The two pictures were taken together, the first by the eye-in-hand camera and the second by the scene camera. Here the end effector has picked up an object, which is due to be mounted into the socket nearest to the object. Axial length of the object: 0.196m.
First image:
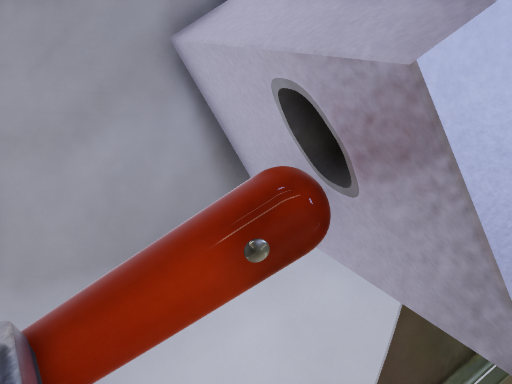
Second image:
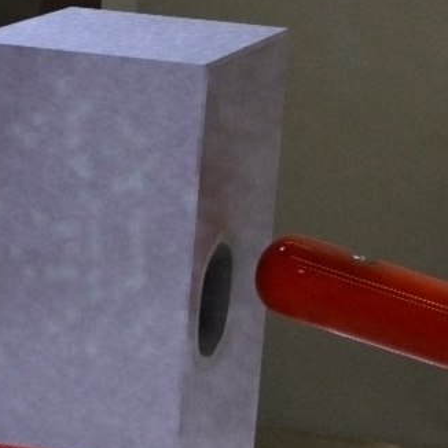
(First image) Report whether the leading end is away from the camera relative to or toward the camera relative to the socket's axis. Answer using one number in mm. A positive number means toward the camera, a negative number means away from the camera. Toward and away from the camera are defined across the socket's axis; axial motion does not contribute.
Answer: 2

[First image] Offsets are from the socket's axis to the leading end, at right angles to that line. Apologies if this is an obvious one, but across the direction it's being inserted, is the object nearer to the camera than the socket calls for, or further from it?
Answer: nearer

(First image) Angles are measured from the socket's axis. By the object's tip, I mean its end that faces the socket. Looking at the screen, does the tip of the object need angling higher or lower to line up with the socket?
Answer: Higher

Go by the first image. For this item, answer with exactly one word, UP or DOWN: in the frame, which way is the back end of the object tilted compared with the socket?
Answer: UP

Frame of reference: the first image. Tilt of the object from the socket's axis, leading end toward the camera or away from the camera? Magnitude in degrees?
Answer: Toward, 11°

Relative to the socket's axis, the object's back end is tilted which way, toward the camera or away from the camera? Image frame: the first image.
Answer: Away
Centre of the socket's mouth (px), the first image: (314, 139)
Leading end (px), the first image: (322, 188)
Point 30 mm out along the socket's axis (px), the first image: (190, 229)
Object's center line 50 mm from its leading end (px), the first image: (99, 328)
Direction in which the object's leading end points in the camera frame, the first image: [0.85, -0.53, 0.01]
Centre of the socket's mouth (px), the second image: (215, 300)
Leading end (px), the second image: (258, 263)
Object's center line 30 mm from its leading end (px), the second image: (429, 321)
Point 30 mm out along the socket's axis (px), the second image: (394, 323)
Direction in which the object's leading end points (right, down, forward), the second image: [-0.92, -0.31, 0.25]
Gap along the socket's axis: 5 mm
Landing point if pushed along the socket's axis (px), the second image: (227, 259)
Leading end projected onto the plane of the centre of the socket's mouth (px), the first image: (343, 172)
